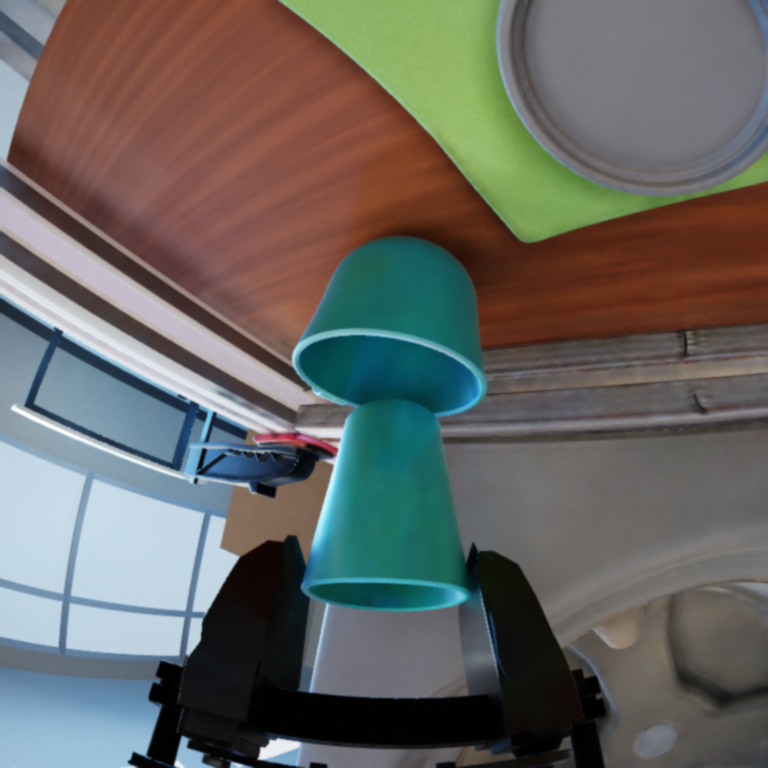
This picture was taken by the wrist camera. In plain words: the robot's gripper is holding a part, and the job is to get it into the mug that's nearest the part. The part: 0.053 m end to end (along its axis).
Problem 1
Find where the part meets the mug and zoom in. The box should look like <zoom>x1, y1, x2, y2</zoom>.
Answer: <zoom>210, 270, 630, 690</zoom>
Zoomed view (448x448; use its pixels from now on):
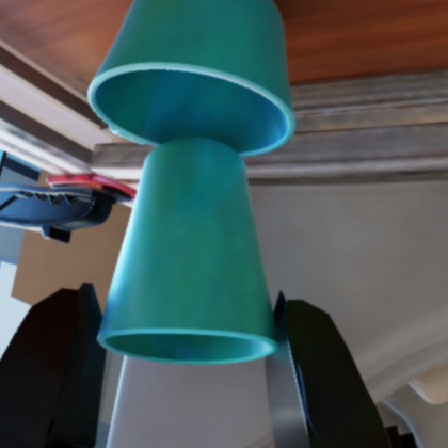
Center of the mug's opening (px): (189, 121)
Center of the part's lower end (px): (194, 168)
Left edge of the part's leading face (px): (143, 163)
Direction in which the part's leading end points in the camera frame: [0.04, -0.74, 0.67]
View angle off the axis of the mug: 67°
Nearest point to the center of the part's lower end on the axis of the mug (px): (183, 154)
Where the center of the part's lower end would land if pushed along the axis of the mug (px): (199, 138)
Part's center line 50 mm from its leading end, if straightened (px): (164, 338)

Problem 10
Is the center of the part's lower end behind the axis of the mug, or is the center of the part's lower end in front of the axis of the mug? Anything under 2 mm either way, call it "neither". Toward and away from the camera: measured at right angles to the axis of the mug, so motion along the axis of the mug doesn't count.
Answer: Behind

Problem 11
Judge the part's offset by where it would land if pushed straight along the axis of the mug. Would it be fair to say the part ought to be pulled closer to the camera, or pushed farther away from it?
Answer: pulled

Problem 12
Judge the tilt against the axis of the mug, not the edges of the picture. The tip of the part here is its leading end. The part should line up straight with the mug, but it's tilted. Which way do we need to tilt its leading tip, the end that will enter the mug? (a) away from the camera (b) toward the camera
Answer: b

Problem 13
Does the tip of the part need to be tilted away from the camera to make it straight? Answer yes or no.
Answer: no
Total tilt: 21°
